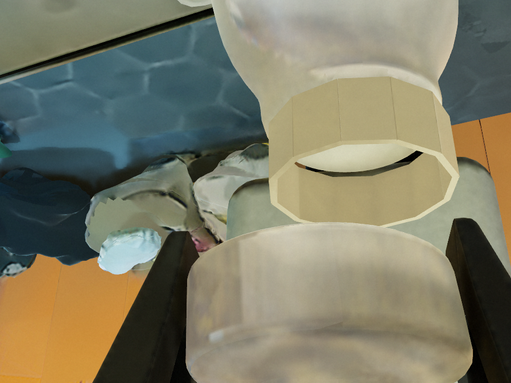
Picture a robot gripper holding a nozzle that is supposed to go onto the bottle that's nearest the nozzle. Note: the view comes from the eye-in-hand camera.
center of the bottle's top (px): (361, 190)
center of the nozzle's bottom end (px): (318, 276)
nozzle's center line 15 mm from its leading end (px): (320, 366)
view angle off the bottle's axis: 61.5 degrees
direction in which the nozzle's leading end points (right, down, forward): [0.02, -0.85, 0.53]
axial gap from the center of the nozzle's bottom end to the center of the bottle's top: 24.7 mm
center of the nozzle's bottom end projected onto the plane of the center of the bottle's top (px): (313, 152)
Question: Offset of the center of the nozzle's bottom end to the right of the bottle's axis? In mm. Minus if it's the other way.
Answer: -9.0
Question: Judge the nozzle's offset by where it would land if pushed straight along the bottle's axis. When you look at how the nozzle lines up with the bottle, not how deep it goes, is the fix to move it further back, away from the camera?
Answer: Yes
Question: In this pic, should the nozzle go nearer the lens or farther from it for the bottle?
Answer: Farther
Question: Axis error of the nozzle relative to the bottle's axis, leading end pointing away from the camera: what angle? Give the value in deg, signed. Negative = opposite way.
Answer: 1.1
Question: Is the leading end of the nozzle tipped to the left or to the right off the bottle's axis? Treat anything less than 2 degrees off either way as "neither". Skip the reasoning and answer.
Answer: neither
